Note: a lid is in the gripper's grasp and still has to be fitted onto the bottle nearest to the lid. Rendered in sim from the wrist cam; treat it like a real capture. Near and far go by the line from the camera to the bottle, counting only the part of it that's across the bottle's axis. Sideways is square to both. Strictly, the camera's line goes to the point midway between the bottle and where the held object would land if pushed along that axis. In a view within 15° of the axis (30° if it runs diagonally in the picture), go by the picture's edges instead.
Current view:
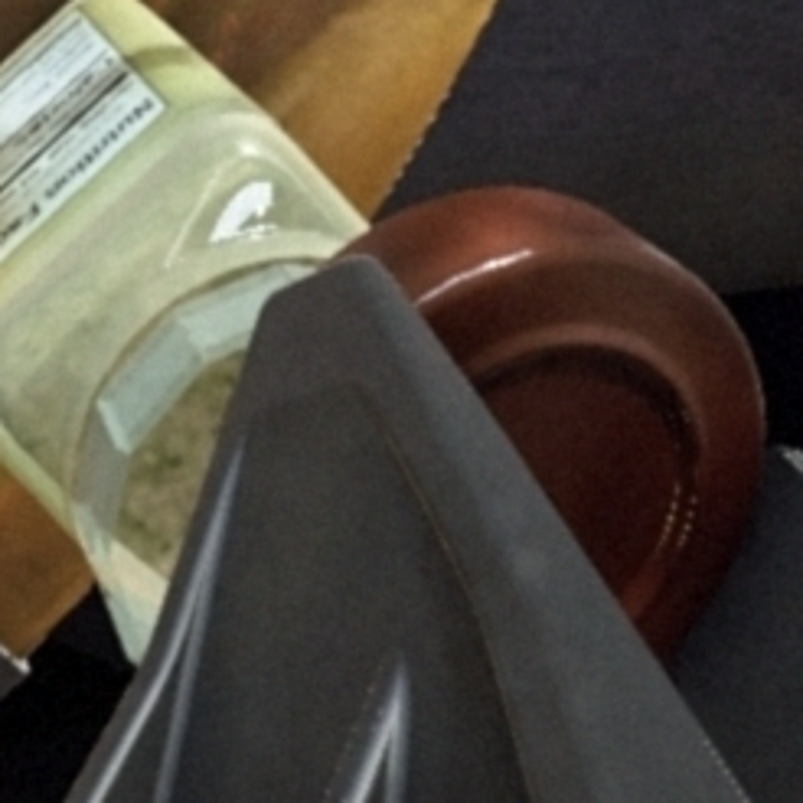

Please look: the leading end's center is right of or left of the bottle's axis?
Right
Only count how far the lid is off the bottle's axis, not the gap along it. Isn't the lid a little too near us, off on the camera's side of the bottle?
Yes
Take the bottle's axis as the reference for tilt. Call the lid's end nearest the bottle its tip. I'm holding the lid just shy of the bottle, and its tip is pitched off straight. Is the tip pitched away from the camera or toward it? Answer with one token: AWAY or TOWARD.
TOWARD
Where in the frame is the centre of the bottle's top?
(316, 512)
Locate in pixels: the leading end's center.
(462, 438)
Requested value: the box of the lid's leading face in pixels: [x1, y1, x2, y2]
[210, 186, 684, 674]
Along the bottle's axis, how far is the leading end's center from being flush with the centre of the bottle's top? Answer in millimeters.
6.6 mm
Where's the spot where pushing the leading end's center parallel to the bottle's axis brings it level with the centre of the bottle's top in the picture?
(431, 403)
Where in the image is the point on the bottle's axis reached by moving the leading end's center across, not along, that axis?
(342, 554)
